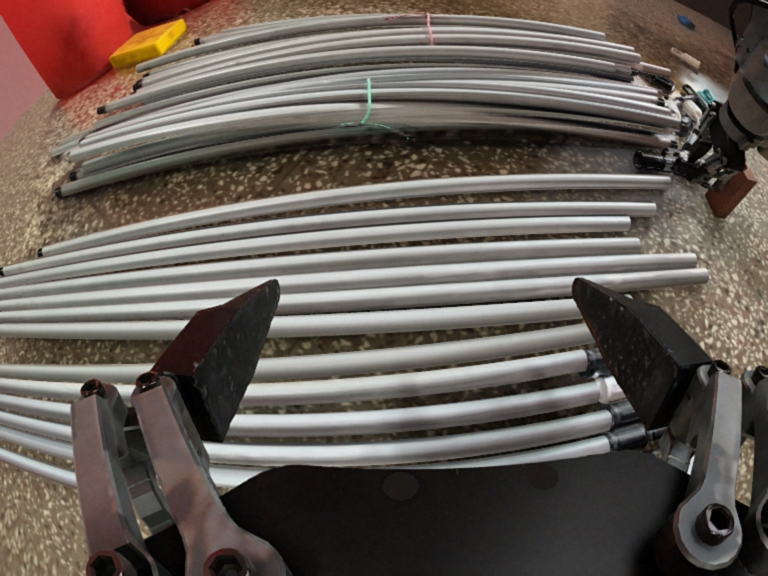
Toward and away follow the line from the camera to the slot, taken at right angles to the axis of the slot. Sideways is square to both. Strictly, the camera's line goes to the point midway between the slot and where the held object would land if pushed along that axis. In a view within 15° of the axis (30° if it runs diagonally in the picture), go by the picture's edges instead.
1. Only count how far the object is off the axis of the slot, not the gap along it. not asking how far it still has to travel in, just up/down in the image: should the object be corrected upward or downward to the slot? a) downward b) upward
b

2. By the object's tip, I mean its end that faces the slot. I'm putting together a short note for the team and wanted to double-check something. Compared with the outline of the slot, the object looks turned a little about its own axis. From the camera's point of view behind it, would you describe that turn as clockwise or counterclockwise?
Counterclockwise

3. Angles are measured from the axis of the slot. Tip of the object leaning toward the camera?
Yes

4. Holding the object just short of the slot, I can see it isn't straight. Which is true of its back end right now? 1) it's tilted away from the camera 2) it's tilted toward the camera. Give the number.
1

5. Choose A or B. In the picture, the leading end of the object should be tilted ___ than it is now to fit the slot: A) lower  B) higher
B

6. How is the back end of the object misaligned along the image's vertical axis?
Tilted up
